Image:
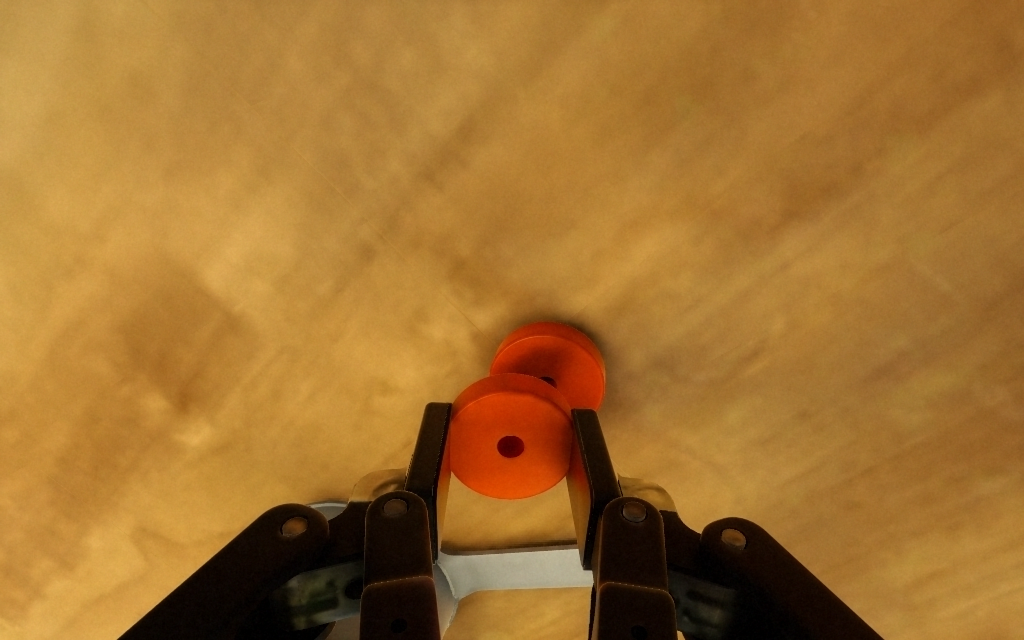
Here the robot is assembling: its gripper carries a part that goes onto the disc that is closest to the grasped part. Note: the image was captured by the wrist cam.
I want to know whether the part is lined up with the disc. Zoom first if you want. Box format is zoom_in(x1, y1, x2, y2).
zoom_in(400, 230, 720, 550)
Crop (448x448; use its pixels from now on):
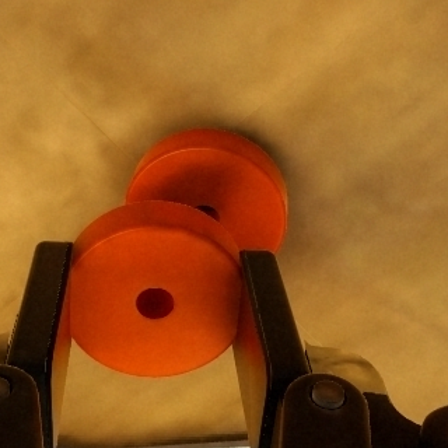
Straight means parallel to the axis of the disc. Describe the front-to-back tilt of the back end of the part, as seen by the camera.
Leaning toward the camera
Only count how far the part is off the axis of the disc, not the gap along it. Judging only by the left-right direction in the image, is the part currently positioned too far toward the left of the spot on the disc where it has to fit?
Yes
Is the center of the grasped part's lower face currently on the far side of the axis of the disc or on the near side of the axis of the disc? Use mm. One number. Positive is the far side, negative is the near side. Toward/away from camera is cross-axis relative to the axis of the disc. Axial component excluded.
+4.0
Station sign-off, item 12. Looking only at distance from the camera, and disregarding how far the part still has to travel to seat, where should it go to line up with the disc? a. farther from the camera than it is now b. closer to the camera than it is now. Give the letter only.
b
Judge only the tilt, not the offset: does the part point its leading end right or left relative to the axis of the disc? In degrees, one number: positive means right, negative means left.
-10
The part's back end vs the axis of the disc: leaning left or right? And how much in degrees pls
right, 10°
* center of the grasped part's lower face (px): [154, 275]
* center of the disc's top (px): [203, 219]
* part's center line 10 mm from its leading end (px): [154, 306]
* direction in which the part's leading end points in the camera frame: [-0.01, -0.42, 0.91]
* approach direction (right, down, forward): [0.16, -0.42, 0.89]
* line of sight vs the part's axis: 35°
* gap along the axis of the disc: 18.6 mm
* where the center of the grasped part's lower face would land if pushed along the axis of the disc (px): [168, 226]
